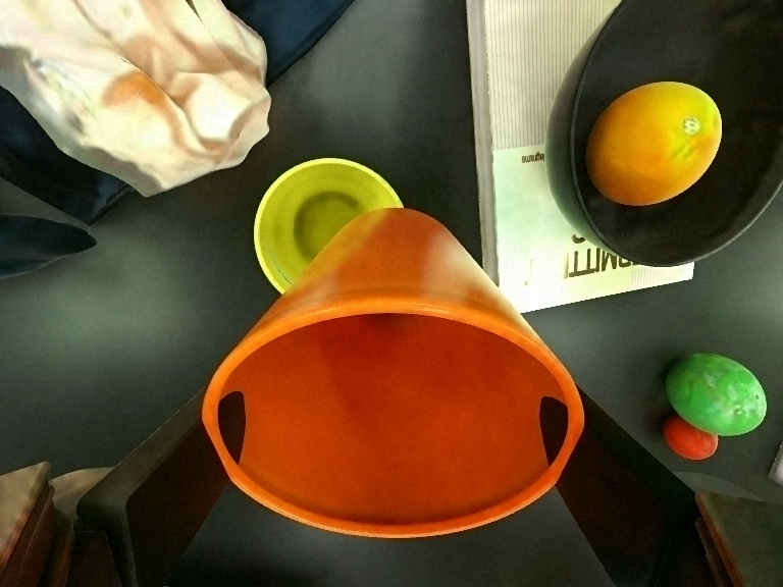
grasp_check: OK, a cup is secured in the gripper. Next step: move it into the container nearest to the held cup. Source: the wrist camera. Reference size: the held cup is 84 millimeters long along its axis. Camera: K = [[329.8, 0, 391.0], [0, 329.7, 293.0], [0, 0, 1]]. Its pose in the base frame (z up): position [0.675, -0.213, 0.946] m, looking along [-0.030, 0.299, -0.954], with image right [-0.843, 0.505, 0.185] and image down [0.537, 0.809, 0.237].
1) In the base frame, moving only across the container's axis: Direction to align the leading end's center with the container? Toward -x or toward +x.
+x
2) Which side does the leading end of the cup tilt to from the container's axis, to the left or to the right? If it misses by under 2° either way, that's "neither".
Right
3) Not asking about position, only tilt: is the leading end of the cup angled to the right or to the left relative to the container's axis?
Right
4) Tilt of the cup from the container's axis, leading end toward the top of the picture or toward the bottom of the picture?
Up
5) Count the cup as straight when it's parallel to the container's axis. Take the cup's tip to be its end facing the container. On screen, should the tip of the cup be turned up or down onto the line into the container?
down
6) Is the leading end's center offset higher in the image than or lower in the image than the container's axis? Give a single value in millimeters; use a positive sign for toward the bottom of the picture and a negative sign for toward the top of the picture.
10
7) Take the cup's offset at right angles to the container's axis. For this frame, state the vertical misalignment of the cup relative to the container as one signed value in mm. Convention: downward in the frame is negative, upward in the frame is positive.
-10 mm
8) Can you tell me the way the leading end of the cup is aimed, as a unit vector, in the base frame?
[-0.32, -0.17, -0.93]
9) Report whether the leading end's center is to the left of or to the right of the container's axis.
Right
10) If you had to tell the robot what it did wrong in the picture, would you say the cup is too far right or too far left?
I'd say it's too far right.
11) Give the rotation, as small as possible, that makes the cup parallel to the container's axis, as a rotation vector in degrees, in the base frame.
[10, -19, 0]
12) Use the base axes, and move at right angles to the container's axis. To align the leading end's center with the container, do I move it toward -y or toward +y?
-y
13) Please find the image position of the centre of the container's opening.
(335, 240)
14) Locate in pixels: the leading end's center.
(394, 269)
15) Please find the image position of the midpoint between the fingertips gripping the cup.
(392, 397)
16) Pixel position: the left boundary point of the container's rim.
(258, 241)
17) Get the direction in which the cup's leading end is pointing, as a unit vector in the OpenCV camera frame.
[0.01, -0.53, 0.85]
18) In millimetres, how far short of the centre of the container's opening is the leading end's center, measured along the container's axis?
Unclear when looking along the axis: about 29 to 47 mm. A look from the side would settle it.
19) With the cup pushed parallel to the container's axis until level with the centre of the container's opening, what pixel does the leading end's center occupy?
(381, 258)
